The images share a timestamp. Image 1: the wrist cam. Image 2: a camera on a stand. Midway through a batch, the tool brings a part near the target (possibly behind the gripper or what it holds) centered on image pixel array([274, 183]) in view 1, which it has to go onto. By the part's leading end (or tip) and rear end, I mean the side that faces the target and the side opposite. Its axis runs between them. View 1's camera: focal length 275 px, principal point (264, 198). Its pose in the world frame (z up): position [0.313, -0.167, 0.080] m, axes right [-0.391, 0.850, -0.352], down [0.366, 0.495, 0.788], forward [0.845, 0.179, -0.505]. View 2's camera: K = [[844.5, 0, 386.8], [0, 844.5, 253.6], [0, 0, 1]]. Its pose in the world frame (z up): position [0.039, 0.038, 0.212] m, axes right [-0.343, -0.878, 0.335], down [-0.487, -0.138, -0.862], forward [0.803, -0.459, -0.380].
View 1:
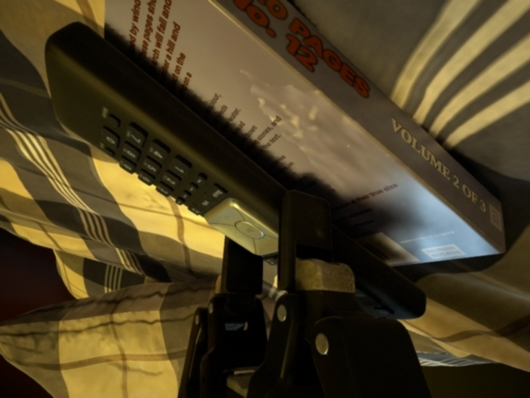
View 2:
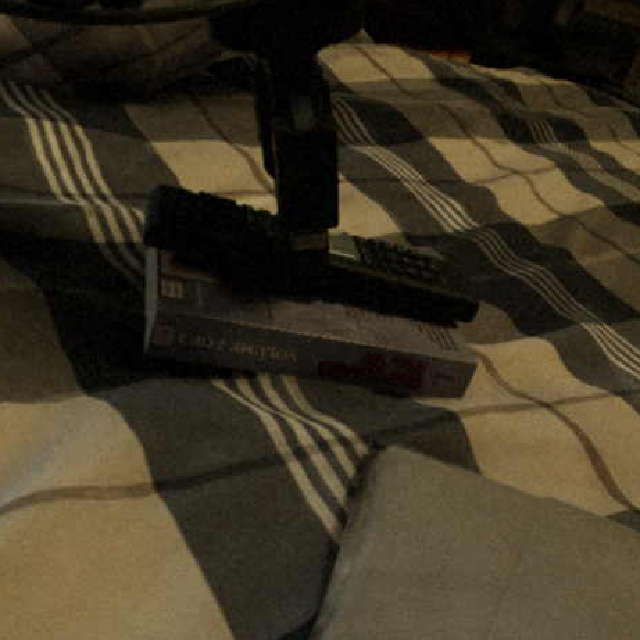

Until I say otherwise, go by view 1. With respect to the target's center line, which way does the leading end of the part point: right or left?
right
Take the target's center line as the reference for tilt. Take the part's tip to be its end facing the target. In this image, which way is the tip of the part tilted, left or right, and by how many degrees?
Right, 2 degrees
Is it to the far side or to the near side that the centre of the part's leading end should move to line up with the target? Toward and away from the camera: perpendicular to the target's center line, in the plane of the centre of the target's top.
near side
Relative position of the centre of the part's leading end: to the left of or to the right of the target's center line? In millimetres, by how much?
left, 1 mm
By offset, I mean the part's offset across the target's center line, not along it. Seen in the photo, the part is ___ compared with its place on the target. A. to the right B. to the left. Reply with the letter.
B
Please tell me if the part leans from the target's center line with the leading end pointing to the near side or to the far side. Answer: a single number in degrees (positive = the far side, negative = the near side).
+1
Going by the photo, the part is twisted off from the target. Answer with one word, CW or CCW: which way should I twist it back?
CCW
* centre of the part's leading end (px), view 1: (265, 196)
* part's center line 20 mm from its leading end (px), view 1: (249, 230)
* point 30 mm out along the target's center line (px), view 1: (251, 236)
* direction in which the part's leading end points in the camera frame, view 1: [0.38, -0.77, 0.52]
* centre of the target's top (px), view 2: (312, 285)
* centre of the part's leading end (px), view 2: (311, 271)
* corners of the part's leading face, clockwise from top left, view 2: (147, 215), (448, 290), (466, 325), (144, 248)
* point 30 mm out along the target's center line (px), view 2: (329, 238)
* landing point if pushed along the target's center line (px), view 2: (309, 278)
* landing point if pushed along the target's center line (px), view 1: (268, 189)
